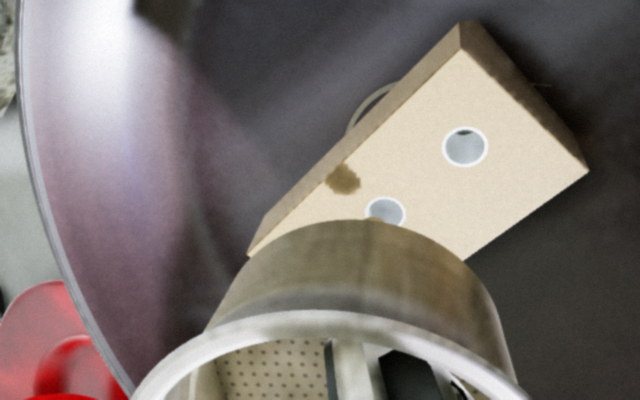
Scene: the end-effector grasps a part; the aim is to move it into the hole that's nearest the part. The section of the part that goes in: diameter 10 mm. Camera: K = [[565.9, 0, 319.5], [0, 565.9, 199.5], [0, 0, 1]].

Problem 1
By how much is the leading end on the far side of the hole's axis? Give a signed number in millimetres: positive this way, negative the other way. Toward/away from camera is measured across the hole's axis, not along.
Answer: -0.1
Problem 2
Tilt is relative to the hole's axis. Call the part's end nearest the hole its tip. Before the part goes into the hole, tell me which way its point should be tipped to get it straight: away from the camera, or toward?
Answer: Toward
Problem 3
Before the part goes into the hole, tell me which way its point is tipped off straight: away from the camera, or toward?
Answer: Away
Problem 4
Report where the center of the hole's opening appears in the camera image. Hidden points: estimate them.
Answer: x=385, y=214
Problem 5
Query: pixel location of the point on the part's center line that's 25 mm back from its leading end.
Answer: x=367, y=273
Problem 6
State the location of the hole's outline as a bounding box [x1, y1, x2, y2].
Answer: [368, 199, 402, 228]
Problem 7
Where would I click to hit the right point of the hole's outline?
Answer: x=402, y=217
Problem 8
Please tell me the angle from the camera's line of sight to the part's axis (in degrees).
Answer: 26
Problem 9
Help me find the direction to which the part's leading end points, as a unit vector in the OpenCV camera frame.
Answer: [0.14, -0.38, 0.91]
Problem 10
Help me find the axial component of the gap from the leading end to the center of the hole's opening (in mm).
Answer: 11.0
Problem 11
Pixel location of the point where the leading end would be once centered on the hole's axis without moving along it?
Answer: x=382, y=233
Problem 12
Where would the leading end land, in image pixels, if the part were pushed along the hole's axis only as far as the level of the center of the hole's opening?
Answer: x=376, y=212
